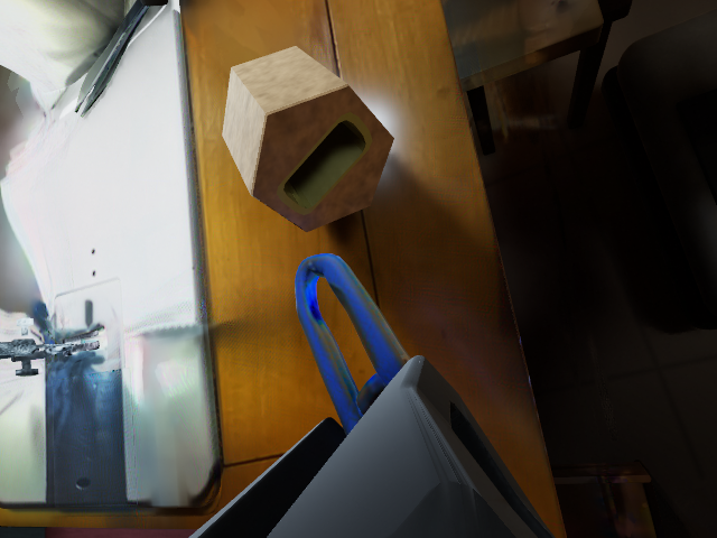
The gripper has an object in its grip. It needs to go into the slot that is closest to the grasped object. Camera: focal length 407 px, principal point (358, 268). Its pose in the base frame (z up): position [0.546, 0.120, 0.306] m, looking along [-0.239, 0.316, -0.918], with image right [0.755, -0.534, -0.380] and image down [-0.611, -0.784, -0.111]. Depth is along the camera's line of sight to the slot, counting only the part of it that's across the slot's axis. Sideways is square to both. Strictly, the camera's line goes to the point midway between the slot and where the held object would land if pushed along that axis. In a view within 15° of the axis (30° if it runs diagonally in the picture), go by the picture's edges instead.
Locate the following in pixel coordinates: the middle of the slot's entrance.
(325, 166)
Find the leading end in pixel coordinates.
(309, 261)
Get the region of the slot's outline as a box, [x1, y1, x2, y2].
[284, 120, 364, 208]
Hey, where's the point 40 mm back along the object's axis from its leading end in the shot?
(367, 377)
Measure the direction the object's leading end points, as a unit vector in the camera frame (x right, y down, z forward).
[-0.43, -0.74, 0.52]
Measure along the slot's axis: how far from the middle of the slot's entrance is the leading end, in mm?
10.1 mm
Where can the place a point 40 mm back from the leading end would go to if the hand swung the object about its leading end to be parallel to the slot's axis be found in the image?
(364, 361)
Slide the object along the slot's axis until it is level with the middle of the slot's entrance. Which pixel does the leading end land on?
(298, 243)
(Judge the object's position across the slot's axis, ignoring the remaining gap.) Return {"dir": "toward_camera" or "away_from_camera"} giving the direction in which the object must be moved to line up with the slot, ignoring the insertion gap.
{"dir": "toward_camera"}
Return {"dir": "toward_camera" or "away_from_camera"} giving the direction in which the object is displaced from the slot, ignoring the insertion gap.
{"dir": "away_from_camera"}
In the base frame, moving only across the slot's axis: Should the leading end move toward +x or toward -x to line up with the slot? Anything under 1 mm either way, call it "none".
+x
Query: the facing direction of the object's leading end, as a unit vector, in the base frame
[0.00, 0.97, -0.23]
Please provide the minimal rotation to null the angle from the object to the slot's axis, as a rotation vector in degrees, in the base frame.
[-11, 1, 6]
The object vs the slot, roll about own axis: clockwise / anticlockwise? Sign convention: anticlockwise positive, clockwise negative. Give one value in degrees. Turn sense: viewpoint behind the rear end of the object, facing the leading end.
0
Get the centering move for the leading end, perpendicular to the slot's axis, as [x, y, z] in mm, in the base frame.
[23.3, 7.5, 10.5]
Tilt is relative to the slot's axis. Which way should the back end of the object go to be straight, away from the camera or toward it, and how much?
Toward the camera, 12 degrees.
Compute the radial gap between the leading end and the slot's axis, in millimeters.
26.7 mm
